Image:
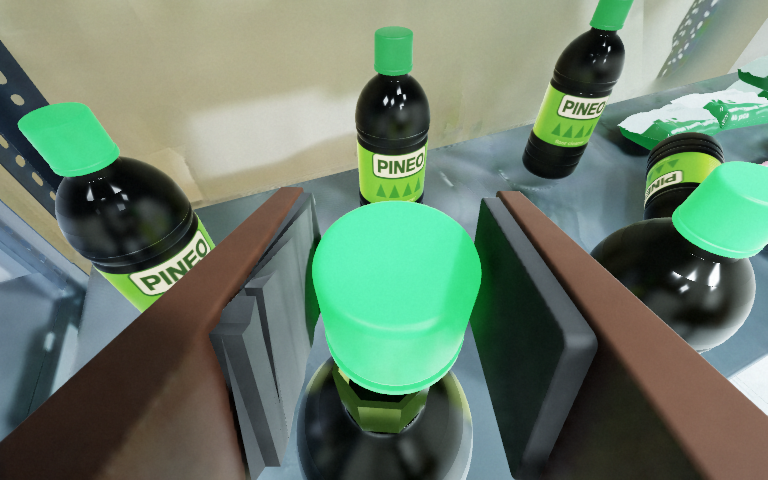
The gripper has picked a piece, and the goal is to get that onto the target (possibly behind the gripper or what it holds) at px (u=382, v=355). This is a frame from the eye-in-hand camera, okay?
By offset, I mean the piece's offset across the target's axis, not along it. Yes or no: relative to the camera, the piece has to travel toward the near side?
Yes
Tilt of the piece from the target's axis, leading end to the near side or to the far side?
Far side
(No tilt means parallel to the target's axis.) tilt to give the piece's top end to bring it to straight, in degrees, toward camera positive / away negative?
-2.0°
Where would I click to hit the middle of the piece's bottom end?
(394, 323)
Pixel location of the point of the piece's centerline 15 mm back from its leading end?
(395, 287)
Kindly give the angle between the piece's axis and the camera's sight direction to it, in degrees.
26.5 degrees
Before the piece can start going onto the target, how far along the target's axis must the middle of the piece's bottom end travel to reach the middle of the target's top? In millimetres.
10.4 mm
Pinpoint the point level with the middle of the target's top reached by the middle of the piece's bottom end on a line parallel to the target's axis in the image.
(393, 344)
